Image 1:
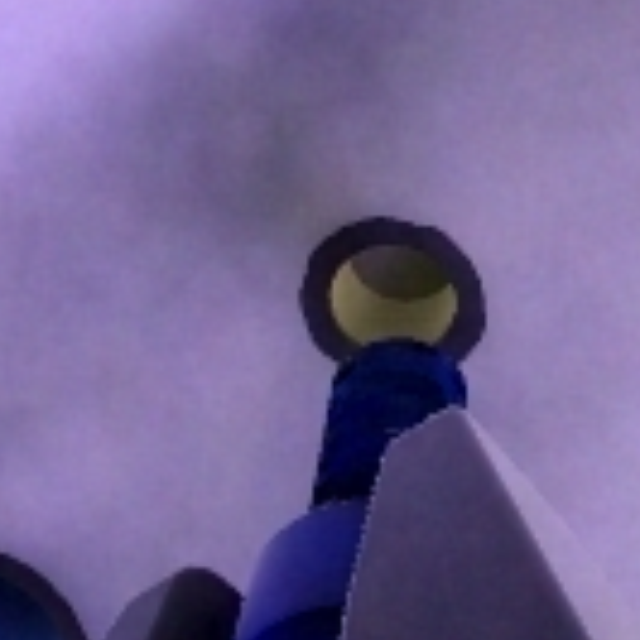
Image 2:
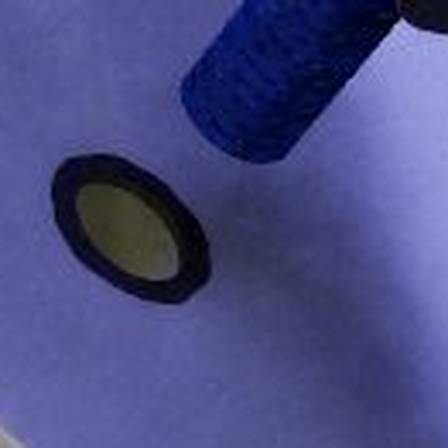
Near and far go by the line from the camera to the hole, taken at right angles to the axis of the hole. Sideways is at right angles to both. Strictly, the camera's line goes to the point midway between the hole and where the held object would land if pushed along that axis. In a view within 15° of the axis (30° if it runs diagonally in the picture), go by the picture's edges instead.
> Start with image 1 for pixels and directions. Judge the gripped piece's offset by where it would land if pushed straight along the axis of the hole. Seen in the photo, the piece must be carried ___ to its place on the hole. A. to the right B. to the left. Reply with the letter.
B
